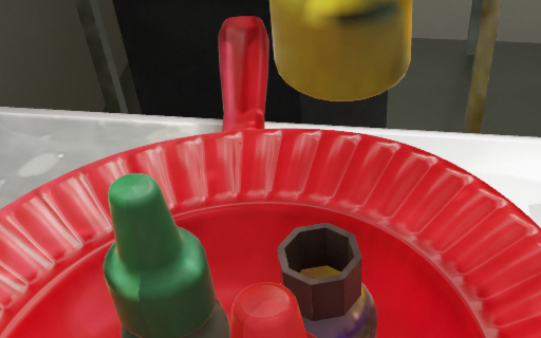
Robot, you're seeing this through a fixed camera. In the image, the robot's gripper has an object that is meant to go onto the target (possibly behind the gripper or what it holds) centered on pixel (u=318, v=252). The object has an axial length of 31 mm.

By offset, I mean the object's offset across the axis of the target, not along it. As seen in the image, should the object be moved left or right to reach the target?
Left
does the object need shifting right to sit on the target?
no
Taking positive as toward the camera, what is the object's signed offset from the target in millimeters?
-2.5 mm
